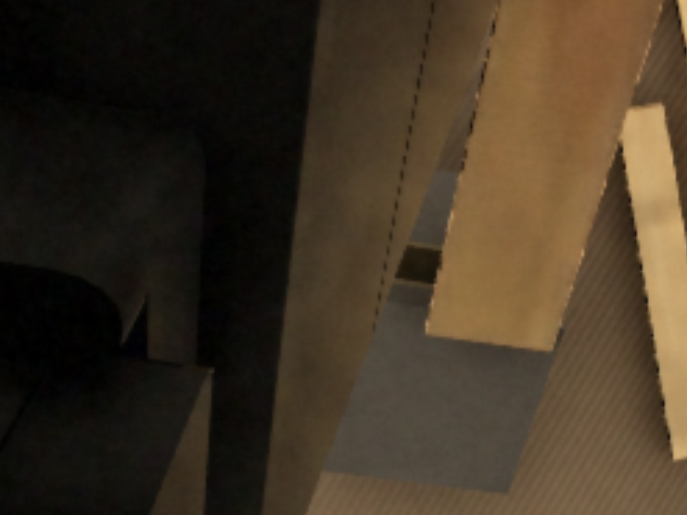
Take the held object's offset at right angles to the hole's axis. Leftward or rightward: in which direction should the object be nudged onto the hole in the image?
Leftward
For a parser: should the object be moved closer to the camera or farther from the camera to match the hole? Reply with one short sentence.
It should be moved farther from the camera.
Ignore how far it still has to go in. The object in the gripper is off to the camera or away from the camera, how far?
To the camera, 12.2 mm.
